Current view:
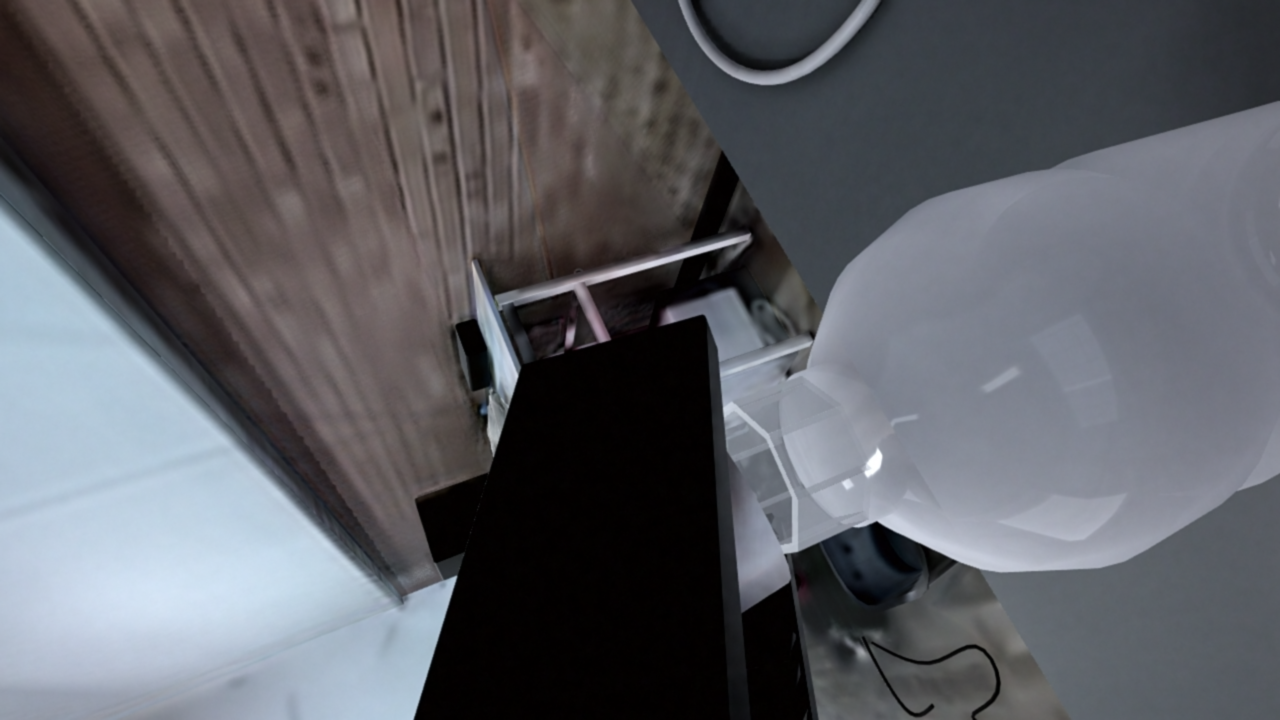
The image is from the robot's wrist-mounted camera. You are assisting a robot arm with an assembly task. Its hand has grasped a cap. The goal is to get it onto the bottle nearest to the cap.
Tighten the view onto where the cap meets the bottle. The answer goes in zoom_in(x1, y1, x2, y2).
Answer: zoom_in(630, 300, 940, 610)
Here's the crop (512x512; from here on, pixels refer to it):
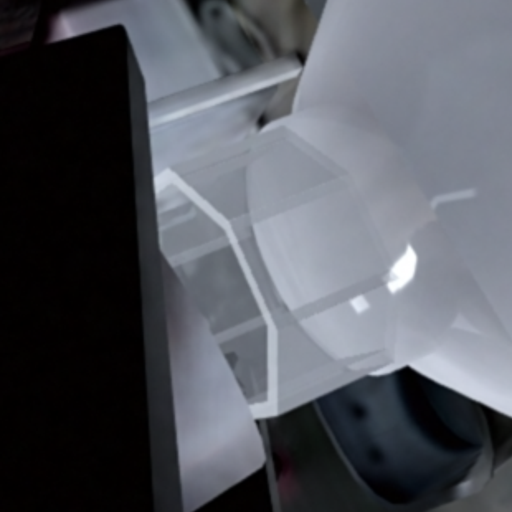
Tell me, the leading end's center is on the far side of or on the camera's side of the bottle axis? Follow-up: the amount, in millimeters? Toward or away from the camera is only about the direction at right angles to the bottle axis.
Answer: Camera's side, 4.2 mm
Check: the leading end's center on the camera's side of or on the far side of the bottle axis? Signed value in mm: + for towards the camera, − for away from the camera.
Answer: 4.2
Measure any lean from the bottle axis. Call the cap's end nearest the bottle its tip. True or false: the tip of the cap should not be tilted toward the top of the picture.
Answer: True
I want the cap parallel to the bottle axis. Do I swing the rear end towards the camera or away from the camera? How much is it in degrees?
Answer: Towards, 13°
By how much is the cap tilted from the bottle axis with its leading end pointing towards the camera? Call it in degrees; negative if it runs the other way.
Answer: 13
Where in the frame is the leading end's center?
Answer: (166, 310)
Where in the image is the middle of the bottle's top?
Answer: (201, 296)
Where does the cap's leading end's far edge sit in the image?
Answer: (143, 314)
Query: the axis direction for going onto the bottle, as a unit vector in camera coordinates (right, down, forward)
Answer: [0.90, -0.30, 0.31]
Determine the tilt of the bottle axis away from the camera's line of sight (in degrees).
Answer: 67°
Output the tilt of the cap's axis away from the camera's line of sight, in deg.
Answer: 82°
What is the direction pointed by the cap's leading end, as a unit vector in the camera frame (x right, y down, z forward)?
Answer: [0.87, -0.48, 0.12]
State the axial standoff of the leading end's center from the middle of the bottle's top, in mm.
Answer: 5.5 mm
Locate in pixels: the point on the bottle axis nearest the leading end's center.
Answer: (151, 316)
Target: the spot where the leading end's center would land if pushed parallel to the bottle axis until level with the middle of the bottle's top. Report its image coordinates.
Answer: (217, 289)
